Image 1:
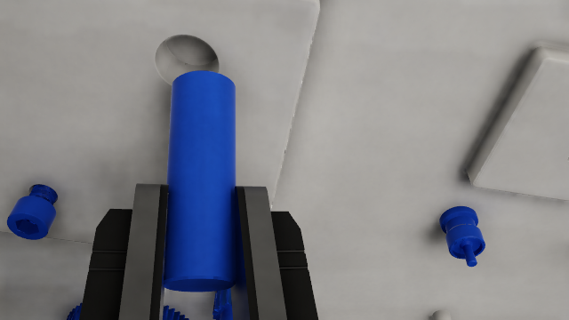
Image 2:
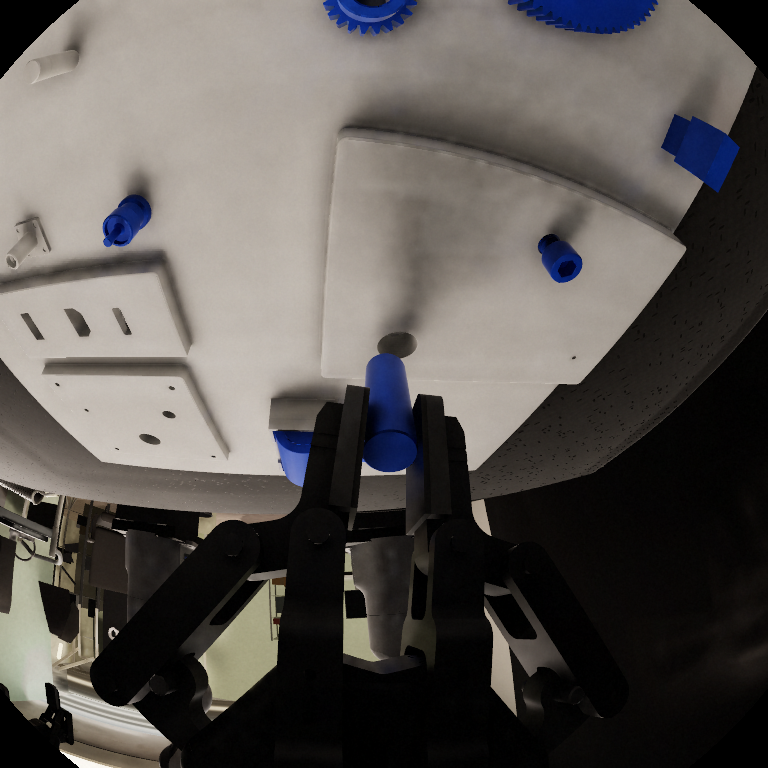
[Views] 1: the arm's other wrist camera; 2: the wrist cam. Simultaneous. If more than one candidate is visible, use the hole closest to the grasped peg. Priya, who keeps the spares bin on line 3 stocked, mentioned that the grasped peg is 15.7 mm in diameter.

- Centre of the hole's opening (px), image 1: (187, 64)
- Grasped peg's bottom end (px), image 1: (204, 86)
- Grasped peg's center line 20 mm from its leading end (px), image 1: (202, 160)
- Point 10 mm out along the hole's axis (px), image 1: (180, 84)
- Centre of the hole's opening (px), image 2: (397, 346)
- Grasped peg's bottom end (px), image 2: (385, 370)
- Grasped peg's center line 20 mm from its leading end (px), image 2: (387, 397)
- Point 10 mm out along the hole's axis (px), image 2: (400, 364)
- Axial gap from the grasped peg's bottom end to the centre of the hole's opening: 11.9 mm
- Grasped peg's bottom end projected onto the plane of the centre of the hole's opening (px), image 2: (382, 348)
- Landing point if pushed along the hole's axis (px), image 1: (209, 62)

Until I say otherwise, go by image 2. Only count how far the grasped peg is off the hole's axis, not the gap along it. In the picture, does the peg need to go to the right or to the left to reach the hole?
It needs to go to the right.

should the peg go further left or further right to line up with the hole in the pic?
further right

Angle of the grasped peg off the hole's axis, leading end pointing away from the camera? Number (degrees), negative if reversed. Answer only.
+26

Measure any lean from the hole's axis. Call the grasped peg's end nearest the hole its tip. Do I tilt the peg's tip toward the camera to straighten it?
Yes.
